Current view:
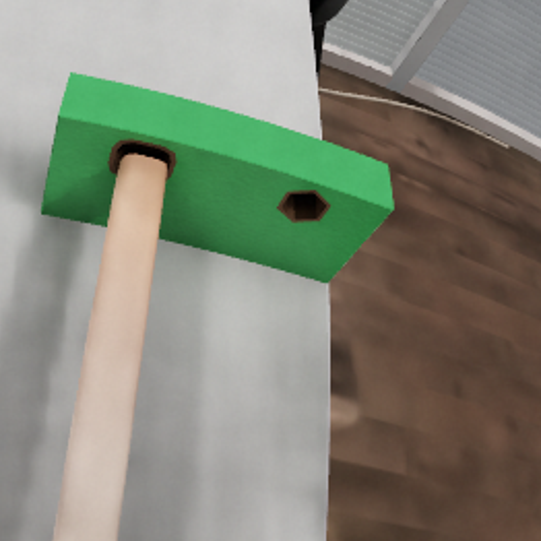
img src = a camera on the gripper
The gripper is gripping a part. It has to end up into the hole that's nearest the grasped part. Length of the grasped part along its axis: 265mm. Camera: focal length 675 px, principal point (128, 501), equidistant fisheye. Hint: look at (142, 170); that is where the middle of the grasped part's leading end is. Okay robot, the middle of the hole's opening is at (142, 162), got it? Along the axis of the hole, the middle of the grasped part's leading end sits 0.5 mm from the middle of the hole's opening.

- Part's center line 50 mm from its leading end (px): (119, 313)
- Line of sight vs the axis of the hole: 45.6 deg
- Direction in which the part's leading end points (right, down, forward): [0.12, -0.95, 0.29]
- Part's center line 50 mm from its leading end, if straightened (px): (121, 316)
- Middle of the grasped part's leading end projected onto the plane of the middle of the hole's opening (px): (142, 169)

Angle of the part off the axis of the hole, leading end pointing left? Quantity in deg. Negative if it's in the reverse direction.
-0.7

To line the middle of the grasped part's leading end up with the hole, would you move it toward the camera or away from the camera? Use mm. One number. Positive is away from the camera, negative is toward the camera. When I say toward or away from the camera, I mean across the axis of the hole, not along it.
-2.8

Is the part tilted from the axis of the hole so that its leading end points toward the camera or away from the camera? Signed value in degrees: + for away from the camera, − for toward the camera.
+1.4

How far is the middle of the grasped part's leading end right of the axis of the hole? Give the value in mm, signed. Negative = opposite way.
+0.5

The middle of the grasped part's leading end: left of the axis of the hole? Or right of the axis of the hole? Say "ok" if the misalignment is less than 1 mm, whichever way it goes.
ok
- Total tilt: 1.6 deg
